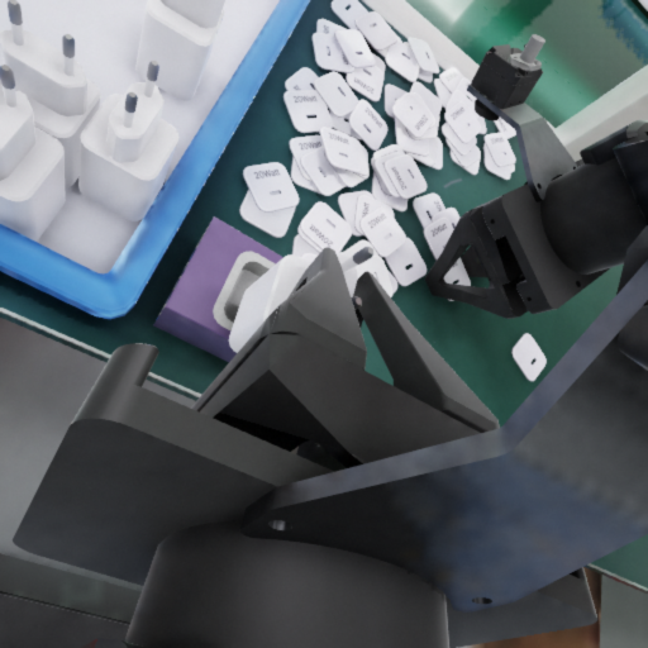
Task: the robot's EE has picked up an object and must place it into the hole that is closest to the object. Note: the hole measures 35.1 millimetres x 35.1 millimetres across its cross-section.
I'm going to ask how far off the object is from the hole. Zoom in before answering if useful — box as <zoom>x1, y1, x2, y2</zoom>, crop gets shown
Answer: <zoom>110, 220, 390, 500</zoom>
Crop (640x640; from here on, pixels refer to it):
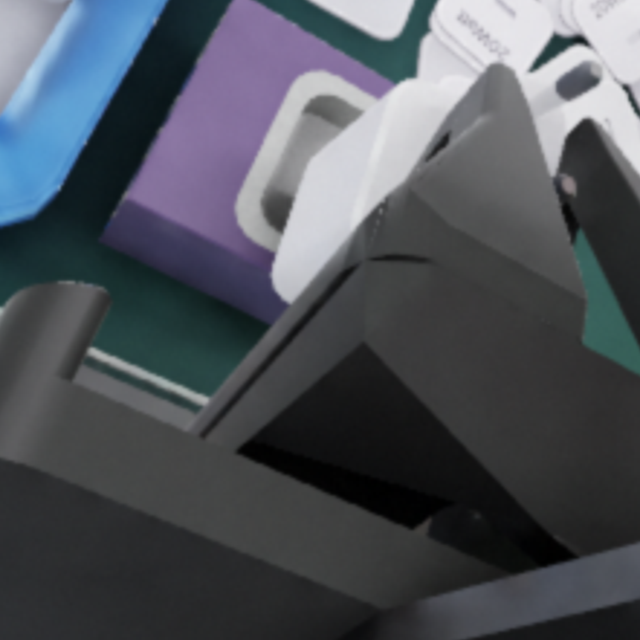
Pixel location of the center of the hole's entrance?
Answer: (355, 187)
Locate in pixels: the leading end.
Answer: (364, 247)
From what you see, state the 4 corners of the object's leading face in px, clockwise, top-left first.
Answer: (314, 142), (456, 205), (415, 352), (261, 294)
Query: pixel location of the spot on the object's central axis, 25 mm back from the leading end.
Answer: (415, 219)
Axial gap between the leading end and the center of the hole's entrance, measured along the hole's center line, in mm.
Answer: 16.8 mm
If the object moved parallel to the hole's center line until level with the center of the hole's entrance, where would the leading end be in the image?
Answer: (335, 265)
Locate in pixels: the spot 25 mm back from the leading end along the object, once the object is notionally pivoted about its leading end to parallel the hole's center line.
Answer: (415, 215)
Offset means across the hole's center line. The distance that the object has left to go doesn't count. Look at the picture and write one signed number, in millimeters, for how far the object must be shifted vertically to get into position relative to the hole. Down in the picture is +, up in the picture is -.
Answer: -18.2 mm
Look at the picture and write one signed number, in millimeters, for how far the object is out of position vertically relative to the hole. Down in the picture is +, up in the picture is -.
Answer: +18.2 mm
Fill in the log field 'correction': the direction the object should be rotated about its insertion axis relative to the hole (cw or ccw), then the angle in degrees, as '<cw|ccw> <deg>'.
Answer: cw 6
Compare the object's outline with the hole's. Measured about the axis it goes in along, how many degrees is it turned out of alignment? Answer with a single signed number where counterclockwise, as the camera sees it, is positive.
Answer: +6 degrees
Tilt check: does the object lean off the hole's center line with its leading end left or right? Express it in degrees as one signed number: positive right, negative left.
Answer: 0
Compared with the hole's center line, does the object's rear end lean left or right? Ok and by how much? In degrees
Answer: 0°
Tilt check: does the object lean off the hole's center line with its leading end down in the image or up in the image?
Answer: Up
